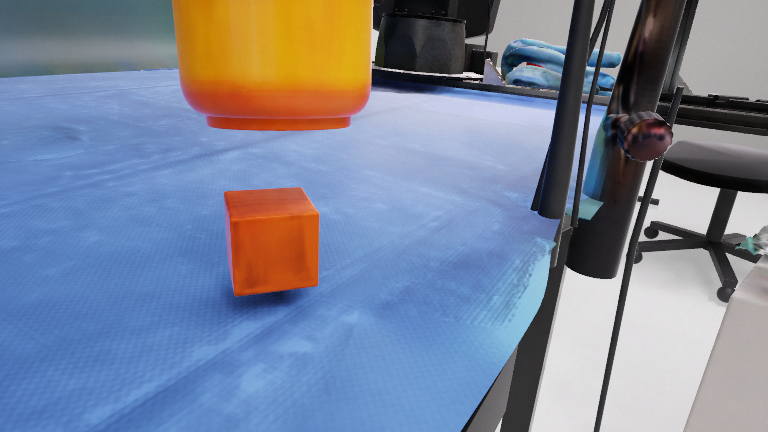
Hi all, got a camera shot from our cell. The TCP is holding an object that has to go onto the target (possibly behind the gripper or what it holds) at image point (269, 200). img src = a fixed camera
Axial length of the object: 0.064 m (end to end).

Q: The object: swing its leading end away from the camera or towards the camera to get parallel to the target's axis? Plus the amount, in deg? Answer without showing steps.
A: Away, 8°
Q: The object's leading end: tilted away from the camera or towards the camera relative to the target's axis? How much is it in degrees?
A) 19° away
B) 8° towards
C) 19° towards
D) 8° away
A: B
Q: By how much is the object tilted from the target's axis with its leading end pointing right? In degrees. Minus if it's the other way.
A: 1
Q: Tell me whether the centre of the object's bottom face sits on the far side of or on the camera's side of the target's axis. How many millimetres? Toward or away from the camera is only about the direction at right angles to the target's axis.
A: Camera's side, 8.1 mm
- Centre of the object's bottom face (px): x=280, y=125
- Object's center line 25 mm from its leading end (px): x=277, y=28
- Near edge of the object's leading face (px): x=281, y=131
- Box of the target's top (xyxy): [222, 185, 320, 219]
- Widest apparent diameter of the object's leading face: 144 px
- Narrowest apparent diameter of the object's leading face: 10 px
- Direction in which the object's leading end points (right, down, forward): [-0.02, 0.97, 0.24]
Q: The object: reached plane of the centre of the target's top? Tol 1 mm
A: No
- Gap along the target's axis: 24.8 mm
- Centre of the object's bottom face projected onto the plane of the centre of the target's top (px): x=282, y=210
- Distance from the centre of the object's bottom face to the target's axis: 8.9 mm
